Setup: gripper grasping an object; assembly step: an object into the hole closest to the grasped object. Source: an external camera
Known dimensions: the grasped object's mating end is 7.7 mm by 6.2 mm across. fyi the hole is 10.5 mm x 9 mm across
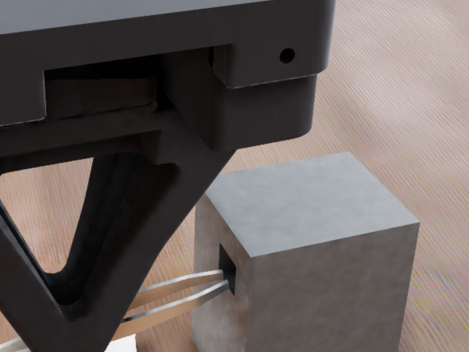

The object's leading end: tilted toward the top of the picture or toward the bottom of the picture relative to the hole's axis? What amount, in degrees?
up, 8 degrees
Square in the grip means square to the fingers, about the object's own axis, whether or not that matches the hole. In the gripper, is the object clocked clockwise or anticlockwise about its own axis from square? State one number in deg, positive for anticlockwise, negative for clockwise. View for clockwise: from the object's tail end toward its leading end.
-13
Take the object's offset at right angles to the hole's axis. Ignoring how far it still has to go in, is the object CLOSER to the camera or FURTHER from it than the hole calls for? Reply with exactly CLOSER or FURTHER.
CLOSER
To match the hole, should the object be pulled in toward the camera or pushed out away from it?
Pushed out
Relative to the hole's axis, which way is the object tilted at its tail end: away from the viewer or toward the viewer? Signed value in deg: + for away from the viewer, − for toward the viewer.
6
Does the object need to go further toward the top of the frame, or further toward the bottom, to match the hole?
Further toward the top
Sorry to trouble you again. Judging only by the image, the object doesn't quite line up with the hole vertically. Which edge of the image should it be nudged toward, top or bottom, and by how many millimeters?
Top, 2.2 mm
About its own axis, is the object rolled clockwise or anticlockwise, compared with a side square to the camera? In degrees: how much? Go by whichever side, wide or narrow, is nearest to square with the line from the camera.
anticlockwise, 34 degrees
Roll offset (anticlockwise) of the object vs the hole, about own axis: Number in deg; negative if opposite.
-15
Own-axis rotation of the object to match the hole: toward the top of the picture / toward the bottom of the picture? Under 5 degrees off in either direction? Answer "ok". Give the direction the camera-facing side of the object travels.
up
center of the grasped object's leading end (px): (225, 278)
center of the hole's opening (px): (227, 269)
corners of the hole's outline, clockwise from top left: (219, 242), (236, 266), (234, 296), (218, 271)
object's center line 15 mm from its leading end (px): (167, 300)
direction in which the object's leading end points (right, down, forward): [0.91, -0.30, 0.27]
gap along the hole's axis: 1.4 mm
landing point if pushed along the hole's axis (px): (230, 277)
